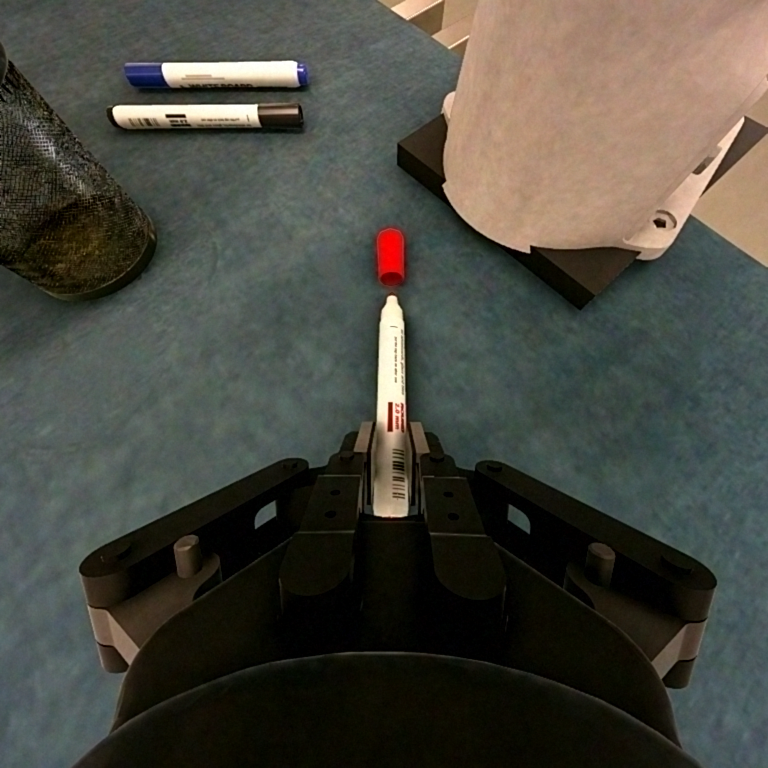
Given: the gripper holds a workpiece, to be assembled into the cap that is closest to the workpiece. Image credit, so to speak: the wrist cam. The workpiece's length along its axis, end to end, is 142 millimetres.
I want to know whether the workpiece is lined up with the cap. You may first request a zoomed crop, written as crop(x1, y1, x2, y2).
crop(330, 240, 430, 340)
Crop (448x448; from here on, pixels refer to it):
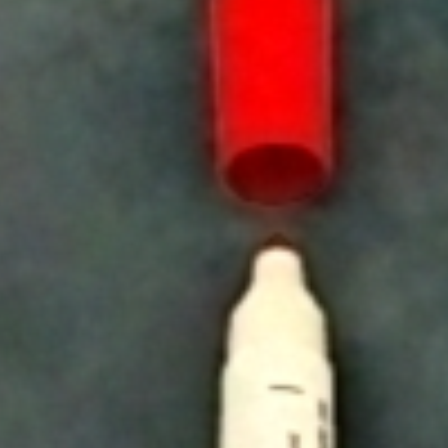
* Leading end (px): (278, 235)
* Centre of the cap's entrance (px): (275, 173)
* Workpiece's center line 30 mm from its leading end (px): (277, 399)
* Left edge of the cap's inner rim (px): (228, 175)
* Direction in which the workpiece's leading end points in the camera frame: [0.02, -0.87, 0.50]
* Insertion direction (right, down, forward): [-0.02, -0.95, 0.32]
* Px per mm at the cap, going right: 7.1
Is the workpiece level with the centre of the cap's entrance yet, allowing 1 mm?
No
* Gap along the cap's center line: 0.0065 m
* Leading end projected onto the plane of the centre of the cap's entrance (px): (276, 197)
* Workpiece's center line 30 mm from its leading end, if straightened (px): (283, 423)
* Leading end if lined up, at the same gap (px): (276, 213)
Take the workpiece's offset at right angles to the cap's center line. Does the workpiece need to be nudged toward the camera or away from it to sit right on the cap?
Toward it
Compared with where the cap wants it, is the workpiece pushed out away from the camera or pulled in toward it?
Pushed out
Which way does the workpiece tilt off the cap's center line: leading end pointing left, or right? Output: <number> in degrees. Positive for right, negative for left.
1.5
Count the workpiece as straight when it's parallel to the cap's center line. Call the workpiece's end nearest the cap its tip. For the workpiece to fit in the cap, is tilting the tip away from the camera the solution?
No
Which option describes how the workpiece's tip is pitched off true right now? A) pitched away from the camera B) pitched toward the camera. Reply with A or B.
A
